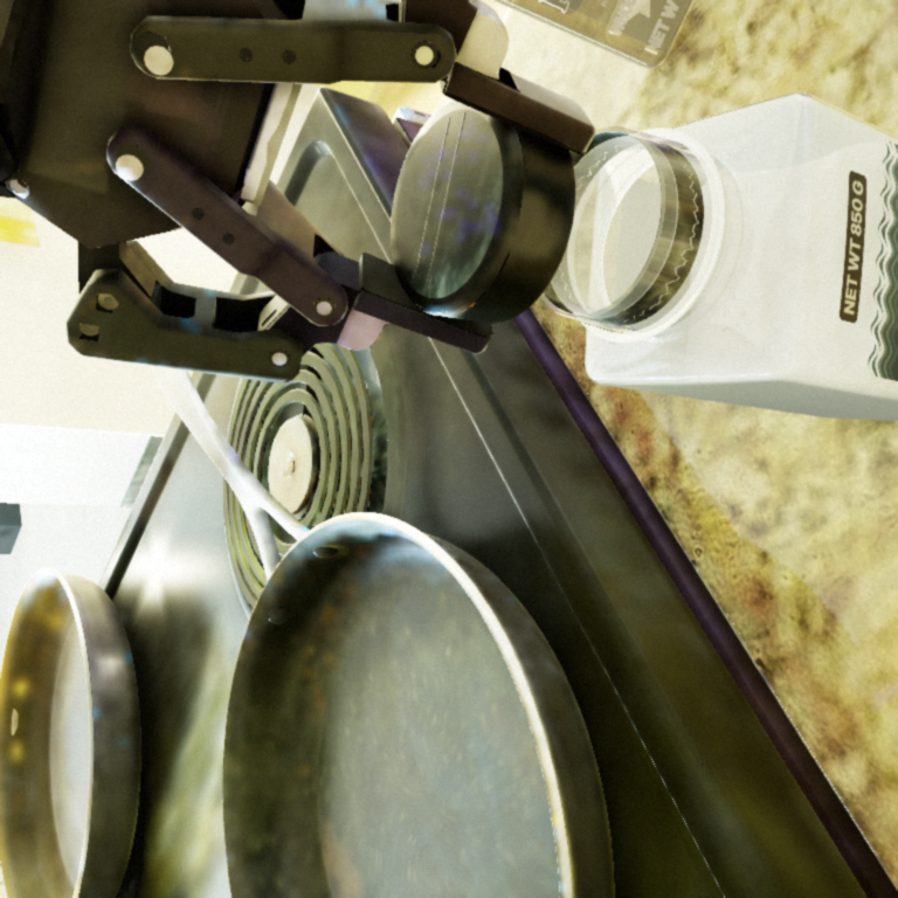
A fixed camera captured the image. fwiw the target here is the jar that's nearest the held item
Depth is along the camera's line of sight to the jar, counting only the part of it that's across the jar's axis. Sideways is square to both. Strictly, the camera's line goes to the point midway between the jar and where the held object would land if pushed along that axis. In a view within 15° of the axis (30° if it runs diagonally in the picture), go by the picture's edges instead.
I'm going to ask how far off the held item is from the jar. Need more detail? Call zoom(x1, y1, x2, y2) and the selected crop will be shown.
zoom(350, 20, 720, 390)
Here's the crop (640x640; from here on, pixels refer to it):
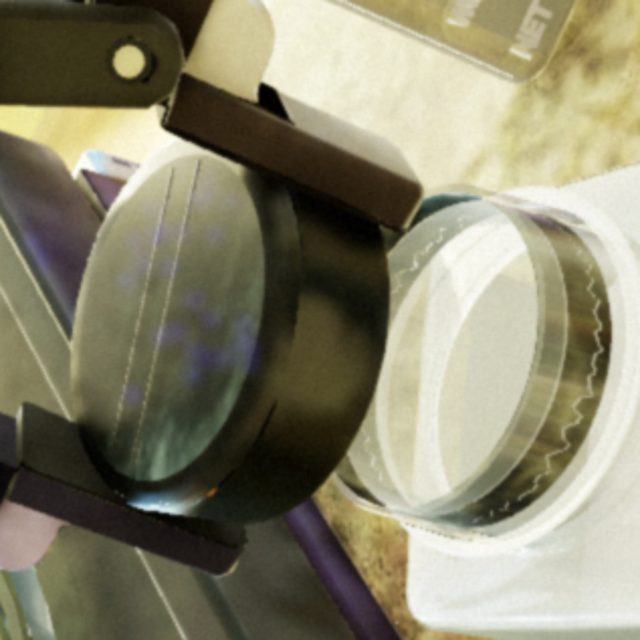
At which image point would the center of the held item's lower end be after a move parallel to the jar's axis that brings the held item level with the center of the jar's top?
(327, 360)
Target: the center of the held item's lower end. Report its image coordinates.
(270, 344)
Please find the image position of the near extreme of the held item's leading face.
(382, 377)
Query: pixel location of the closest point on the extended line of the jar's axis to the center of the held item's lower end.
(358, 336)
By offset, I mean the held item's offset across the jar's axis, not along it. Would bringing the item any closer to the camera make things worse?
No
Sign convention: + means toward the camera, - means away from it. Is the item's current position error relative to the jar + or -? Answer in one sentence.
The error is -.
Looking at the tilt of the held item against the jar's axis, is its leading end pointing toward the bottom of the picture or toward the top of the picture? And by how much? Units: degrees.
1° up
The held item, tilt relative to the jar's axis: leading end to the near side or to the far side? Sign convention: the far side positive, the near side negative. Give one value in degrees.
-1
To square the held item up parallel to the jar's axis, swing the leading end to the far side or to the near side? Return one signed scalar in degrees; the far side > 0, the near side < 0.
+1
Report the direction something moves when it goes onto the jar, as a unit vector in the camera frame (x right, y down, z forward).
[0.80, 0.06, 0.59]
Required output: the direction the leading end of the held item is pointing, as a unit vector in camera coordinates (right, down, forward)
[0.82, 0.05, 0.57]
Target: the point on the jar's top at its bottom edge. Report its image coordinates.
(369, 514)
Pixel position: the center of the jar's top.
(417, 352)
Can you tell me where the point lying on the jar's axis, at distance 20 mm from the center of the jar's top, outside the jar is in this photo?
(314, 323)
